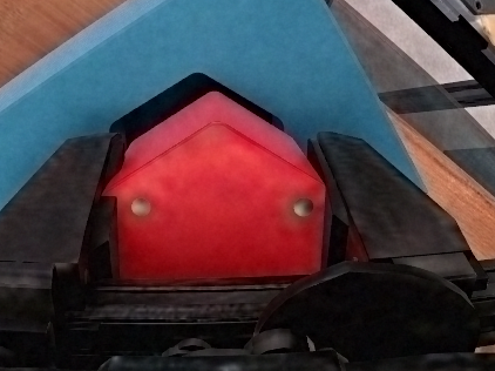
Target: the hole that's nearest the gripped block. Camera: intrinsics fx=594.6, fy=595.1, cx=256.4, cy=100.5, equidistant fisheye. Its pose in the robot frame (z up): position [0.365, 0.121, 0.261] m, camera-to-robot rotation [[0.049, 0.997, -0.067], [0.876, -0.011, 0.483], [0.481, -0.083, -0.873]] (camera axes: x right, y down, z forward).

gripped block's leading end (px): (215, 187)
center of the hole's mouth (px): (200, 167)
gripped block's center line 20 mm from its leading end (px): (217, 215)
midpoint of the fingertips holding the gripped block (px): (215, 186)
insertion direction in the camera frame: [-0.09, -0.38, 0.92]
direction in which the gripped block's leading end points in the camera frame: [-0.08, -0.14, 0.99]
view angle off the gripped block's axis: 17 degrees
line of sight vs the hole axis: 29 degrees
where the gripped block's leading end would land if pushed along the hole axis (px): (215, 174)
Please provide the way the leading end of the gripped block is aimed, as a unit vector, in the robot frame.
[-0.21, 0.40, -0.89]
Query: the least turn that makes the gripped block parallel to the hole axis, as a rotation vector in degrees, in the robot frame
[0, 13, 6]
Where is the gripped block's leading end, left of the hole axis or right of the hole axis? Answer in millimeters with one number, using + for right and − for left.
3
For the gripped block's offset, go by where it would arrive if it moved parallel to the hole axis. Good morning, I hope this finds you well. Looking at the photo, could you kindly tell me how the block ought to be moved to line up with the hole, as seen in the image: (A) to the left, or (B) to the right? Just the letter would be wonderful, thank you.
A
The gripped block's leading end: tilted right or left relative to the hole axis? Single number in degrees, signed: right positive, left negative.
0
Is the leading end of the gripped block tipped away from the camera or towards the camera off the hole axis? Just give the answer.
away
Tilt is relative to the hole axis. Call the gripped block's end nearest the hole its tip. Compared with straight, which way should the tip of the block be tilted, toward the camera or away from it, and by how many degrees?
Toward the camera, 14°
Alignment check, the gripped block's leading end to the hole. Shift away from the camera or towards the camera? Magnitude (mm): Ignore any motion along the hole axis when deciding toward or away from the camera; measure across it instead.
towards, 2 mm
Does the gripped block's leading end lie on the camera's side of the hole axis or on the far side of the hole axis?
far side
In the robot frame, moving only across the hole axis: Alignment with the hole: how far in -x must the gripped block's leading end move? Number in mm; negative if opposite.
2
